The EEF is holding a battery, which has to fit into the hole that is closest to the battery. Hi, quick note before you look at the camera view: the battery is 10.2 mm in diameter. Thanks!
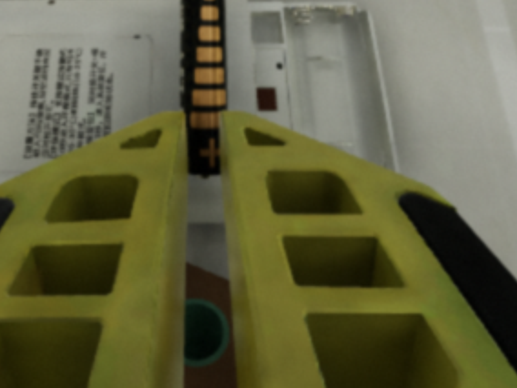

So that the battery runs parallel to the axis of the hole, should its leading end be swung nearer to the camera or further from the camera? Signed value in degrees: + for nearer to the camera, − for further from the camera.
-24
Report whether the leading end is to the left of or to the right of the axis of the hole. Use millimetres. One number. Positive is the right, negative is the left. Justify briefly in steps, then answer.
Leading end at (204, 177), hole at (195, 330)
Gap along the axis ≈ 29.2 mm
Pushed straight in, it lands at (207, 307)
Its miss has a component of 11.8 px to the right
Scale that way ≈ 4.93 px/mm
Offset = 11.8 / 4.93 = 2.4 mm
So: 2.4
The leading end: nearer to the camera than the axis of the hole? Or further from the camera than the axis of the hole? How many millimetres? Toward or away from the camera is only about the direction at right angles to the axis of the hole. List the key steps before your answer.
Leading end at (204, 177), hole at (195, 330)
Gap along the axis ≈ 29.2 mm
Pushed straight in, it lands at (207, 307)
Its miss has a component of 23.2 px further from the camera
Scale that way ≈ 4.86 px/mm
Offset = 23.2 / 4.86 = 4.8 mm
So: Further, 4.8 mm
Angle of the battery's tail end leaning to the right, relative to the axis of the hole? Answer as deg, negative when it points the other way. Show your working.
Leading end at (204, 177)
30 mm back along its center line: (202, 22)
If it were straight, that would be at (202, 33)
The difference has a component of 2.0 px to the right
At about 4.83 px/mm, that's 2.0 / 4.83 = 0.4 mm
Its tail end leans asin(0.4 / 30) = 1° that way, so its leading end points to the left
So: 1
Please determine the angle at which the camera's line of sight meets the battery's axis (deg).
78°
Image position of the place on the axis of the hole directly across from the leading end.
(192, 194)
